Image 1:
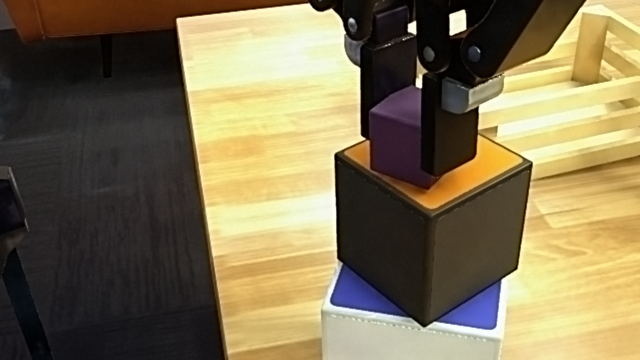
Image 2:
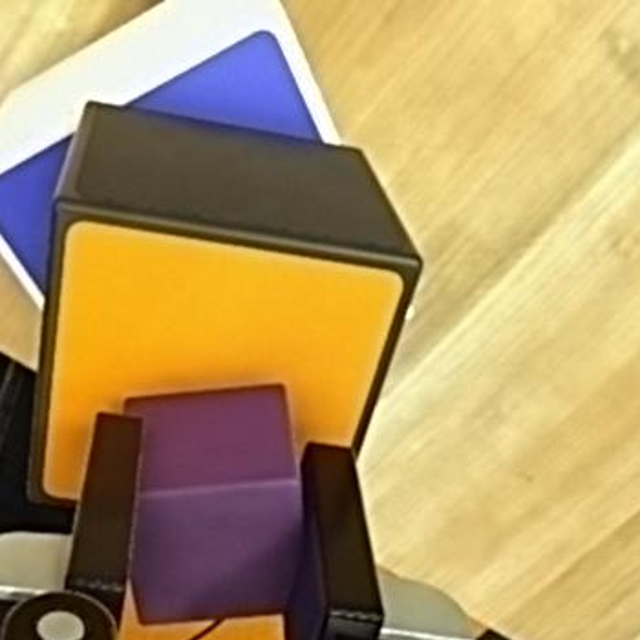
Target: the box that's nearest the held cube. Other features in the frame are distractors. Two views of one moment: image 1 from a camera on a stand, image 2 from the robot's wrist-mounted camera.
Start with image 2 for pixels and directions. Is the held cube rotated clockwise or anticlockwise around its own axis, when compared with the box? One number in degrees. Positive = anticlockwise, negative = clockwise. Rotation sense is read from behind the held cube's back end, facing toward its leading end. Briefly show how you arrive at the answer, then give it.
Across its leading end, its midline runs from [134, 460] to [289, 446]
Matched to the box, that would run from [134, 442] to [287, 463]
So it's rolled about 16° anticlockwise
Answer: 16
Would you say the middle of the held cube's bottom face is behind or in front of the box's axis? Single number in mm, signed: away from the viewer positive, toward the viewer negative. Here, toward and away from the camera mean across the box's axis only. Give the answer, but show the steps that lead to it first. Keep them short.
Image 2: leading end at [212, 453], box at [211, 392]
Image 1: leading end at [415, 164], box at [432, 156]
Let g be the gap along the axis, d the offset away from image 2's camera, and s the offset to the right in image 2
s ≈ -0.4 mm
In image 2 it looks 9.8 mm out along the axis: 0.53 g + 0.85 d = 9.8
In image 1 it looks -3.6 mm out along the axis: 0.84 g - 0.46 d - 0.28 s = -3.6
Solving: g = 1.4 mm, d = 10.6 mm
Answer: 10.6
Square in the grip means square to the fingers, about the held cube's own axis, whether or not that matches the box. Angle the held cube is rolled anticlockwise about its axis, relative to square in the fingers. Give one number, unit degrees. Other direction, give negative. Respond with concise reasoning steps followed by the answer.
Across its leading end, its midline runs from [134, 460] to [289, 446]
Square in the fingers, that would run from [134, 442] to [288, 463]
So it's rolled about 16° anticlockwise
Answer: 16
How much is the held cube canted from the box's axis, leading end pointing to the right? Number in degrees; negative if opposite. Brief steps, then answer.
Leading end at [212, 453]
20 mm back along its center line: [214, 534]
If it were straight, that would be at [216, 534]
The difference has a component of 2.4 px to the left
At about 6.97 px/mm, that's 2.4 / 6.97 = 0.3 mm
Its back end leans asin(0.3 / 20) = 1° that way, so its leading end points to the right
Answer: 1
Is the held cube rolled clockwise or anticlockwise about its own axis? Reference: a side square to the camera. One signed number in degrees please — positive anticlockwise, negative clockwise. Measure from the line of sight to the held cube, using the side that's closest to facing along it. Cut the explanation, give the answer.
5
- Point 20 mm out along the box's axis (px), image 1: [434, 110]
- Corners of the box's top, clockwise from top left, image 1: [332, 151], [433, 106], [535, 160], [430, 216]
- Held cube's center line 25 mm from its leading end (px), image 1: [417, 105]
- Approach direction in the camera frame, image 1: [0.03, 0.82, 0.57]
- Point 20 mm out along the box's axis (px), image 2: [215, 469]
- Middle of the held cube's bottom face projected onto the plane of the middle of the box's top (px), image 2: [211, 448]
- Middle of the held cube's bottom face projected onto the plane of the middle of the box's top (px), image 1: [415, 168]
